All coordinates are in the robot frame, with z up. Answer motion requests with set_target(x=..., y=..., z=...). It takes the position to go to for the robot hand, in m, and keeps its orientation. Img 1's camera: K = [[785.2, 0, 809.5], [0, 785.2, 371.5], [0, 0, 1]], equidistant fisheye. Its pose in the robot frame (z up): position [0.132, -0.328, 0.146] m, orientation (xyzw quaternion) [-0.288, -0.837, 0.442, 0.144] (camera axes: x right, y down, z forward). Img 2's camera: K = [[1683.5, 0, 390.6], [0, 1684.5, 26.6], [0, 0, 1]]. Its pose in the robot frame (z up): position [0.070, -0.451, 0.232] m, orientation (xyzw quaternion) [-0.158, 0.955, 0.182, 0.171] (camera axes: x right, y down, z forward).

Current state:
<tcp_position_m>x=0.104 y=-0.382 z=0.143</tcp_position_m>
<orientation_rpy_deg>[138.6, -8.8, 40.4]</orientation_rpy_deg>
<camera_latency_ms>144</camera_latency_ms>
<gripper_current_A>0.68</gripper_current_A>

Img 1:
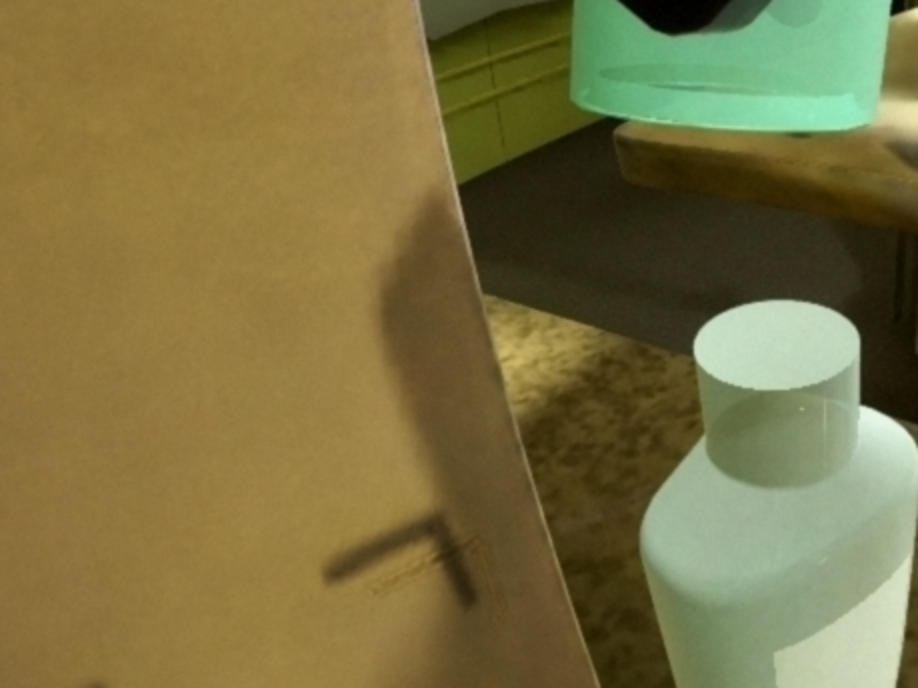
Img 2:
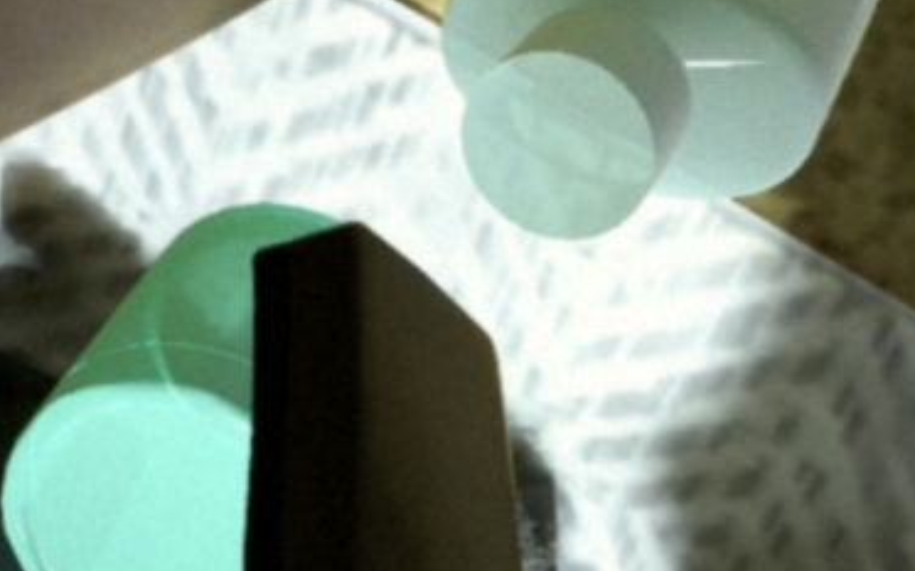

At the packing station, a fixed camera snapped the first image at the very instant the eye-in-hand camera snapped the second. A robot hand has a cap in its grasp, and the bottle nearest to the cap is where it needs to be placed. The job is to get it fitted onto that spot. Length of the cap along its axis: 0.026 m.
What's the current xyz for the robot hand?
x=0.104 y=-0.382 z=0.143

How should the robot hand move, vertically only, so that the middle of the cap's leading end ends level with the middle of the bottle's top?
set_target(x=0.104, y=-0.382, z=0.114)

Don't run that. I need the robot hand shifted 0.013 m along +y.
set_target(x=0.104, y=-0.369, z=0.143)
